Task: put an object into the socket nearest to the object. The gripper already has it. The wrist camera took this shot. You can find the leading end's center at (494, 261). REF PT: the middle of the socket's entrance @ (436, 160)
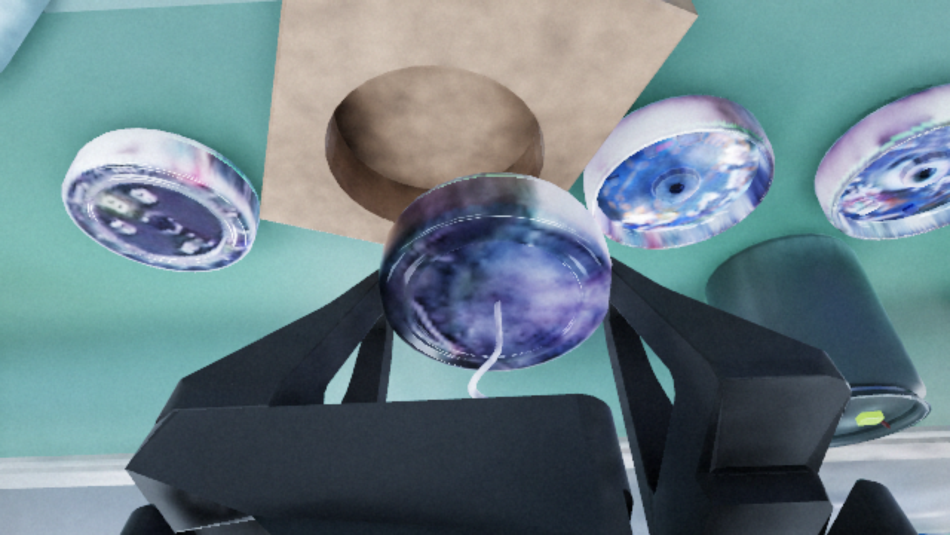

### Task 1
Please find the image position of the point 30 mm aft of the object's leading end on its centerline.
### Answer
(497, 341)
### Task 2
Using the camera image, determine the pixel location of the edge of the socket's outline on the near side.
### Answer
(429, 65)
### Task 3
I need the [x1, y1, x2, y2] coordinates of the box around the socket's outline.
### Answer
[324, 65, 544, 229]
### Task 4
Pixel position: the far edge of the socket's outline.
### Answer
(440, 229)
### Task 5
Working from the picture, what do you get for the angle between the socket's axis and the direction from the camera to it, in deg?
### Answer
44°
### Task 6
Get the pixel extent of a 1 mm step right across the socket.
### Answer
3.2
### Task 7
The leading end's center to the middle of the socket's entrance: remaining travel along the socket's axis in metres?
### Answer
0.0317 m
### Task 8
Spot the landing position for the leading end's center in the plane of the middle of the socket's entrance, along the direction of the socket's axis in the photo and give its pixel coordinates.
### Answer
(490, 182)
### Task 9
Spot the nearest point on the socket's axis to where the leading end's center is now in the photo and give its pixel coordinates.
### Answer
(433, 241)
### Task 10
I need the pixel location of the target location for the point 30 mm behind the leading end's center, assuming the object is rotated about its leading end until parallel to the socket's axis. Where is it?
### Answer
(498, 354)
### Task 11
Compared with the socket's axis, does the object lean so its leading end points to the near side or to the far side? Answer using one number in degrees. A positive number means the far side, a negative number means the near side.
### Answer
+11
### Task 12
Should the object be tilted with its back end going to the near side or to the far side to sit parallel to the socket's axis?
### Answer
far side
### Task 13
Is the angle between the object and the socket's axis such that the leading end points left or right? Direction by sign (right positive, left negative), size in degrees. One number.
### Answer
+1
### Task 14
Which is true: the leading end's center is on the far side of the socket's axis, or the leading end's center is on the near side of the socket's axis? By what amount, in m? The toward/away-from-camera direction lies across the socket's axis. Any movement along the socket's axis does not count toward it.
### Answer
far side, 0.0097 m
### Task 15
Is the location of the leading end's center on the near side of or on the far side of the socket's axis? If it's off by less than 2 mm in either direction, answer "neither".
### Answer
far side
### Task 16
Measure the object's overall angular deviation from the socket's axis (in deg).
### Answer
11°
